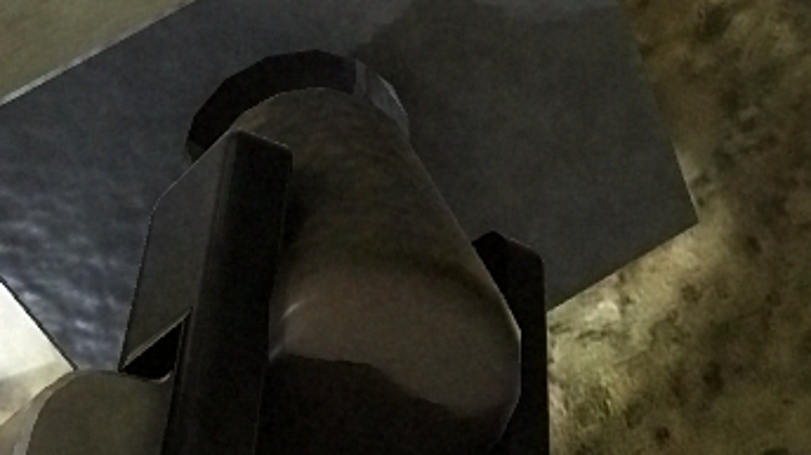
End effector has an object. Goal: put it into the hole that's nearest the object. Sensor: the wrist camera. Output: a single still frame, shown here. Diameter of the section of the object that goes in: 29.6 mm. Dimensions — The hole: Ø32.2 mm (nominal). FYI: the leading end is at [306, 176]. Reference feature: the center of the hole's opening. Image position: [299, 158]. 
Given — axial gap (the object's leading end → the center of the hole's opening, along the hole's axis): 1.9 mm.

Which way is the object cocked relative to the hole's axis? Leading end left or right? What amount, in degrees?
2° right
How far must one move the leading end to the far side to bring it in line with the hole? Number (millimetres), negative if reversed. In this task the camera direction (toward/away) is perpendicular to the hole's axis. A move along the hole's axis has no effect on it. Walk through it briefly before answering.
Leading end at [306, 176], hole at [299, 158]
Gap along the axis ≈ 1.9 mm
Pushed straight in, it lands at [303, 169]
Its miss has a component of 11.7 px to the far side
Scale that way ≈ 6.13 px/mm
Offset = 11.7 / 6.13 = 1.9 mm
=> -1.9
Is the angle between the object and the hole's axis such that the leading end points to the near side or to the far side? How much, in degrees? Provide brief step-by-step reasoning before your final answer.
If it were straight, the object would be seen about 32° from end-on
It's seen about 29° from end-on
Its back end leans 32 - 29 = 3° to the near side, so its leading end points to the far side
=> 3° to the far side
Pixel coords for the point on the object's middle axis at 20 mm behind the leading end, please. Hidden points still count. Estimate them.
[334, 252]
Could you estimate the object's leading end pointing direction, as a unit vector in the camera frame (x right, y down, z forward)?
[-0.24, -0.34, 0.91]
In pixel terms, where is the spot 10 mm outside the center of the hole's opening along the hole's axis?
[316, 194]
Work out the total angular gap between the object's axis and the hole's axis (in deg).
4
